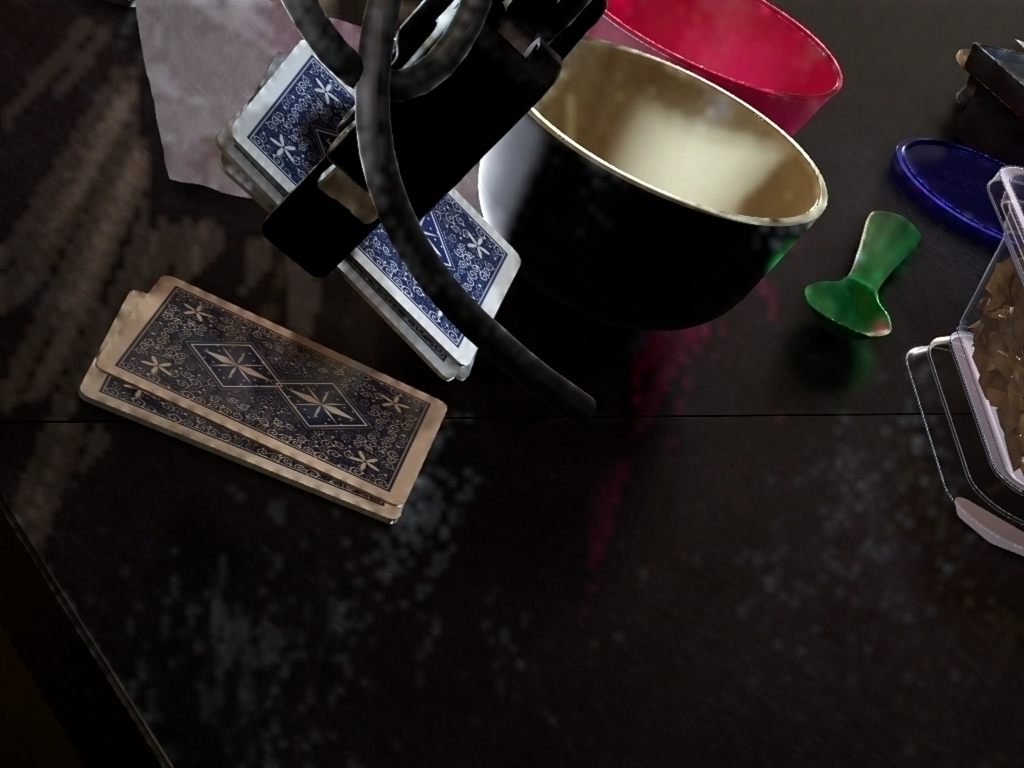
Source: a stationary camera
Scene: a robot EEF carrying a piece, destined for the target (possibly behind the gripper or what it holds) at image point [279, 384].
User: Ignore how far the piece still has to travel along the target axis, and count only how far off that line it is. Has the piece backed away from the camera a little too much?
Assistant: Yes
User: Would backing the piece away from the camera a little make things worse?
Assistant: Yes
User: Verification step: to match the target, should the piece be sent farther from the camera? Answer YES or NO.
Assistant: NO
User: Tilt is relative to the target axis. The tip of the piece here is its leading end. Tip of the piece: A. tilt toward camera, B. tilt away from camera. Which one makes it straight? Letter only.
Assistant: A
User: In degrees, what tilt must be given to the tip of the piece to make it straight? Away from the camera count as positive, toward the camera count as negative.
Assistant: -10.0°
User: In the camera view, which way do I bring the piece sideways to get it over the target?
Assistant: To the left
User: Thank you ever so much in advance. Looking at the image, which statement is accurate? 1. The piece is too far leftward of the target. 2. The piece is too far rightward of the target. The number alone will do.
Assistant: 2
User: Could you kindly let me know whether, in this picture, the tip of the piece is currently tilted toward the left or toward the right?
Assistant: The tip is tilted toward the left.
